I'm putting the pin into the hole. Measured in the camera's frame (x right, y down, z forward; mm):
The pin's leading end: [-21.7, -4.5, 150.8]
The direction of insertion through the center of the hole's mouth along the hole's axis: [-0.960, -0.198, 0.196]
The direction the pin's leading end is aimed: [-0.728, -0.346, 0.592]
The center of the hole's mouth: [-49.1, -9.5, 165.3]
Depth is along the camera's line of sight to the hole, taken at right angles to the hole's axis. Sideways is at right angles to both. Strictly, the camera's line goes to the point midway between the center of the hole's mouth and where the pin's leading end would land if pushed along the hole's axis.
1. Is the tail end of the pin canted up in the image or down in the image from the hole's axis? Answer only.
Down

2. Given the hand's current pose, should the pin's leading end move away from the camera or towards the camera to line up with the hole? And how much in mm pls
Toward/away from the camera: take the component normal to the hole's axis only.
Away, 9 mm

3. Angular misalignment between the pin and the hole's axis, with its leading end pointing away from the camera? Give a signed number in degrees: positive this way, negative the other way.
+26

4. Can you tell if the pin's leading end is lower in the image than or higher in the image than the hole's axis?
Higher
